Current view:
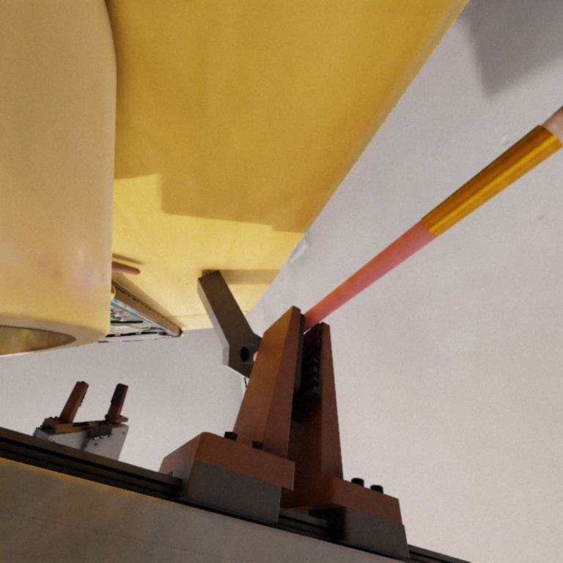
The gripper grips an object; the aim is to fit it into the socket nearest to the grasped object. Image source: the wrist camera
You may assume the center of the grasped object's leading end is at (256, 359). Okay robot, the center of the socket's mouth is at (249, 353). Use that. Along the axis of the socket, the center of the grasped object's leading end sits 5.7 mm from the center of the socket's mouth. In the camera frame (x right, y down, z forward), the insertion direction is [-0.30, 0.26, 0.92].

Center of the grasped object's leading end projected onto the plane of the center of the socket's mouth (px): (254, 359)
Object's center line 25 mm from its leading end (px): (279, 342)

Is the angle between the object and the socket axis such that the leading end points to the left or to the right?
Left
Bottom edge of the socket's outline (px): (249, 364)
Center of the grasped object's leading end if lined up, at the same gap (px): (251, 353)

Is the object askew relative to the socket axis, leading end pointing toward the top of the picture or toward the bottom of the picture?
Down

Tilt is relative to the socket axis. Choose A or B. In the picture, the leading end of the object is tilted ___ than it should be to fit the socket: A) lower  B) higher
A
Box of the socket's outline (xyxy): [239, 344, 258, 363]

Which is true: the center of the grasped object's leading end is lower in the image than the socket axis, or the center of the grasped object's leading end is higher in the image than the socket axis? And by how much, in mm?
3 mm lower

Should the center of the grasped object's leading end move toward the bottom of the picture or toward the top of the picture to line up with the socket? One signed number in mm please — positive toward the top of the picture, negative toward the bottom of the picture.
3
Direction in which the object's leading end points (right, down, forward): [-0.54, 0.55, 0.64]
